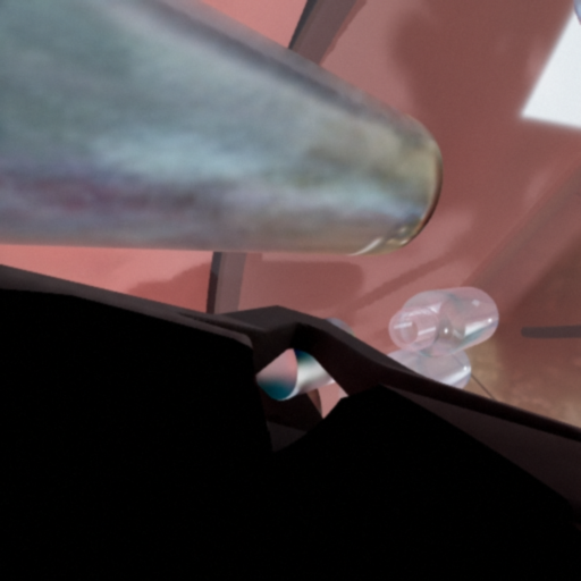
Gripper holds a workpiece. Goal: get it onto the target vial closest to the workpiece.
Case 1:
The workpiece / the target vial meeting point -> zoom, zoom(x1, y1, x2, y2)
zoom(260, 210, 480, 430)
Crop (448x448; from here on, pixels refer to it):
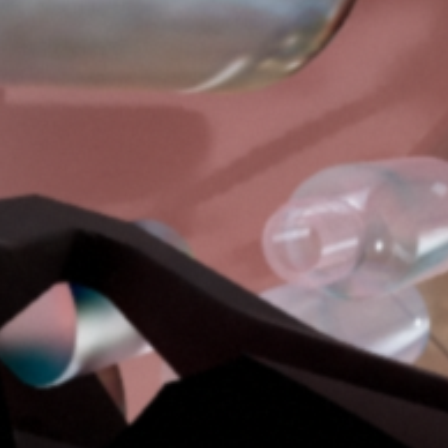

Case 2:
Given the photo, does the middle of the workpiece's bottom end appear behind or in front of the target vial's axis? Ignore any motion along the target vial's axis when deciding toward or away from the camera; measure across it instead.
behind

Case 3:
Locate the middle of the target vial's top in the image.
(296, 245)

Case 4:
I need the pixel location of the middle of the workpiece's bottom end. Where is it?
(151, 282)

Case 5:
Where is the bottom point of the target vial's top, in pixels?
(308, 284)

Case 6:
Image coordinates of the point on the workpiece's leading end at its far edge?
(107, 292)

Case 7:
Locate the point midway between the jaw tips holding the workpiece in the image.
(54, 290)

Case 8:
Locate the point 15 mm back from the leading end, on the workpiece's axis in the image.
(69, 302)

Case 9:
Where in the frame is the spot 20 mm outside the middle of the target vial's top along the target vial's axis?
(222, 263)

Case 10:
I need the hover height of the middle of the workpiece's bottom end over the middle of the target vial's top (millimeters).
30

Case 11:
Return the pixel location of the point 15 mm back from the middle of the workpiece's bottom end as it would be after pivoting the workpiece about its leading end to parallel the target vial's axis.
(69, 302)
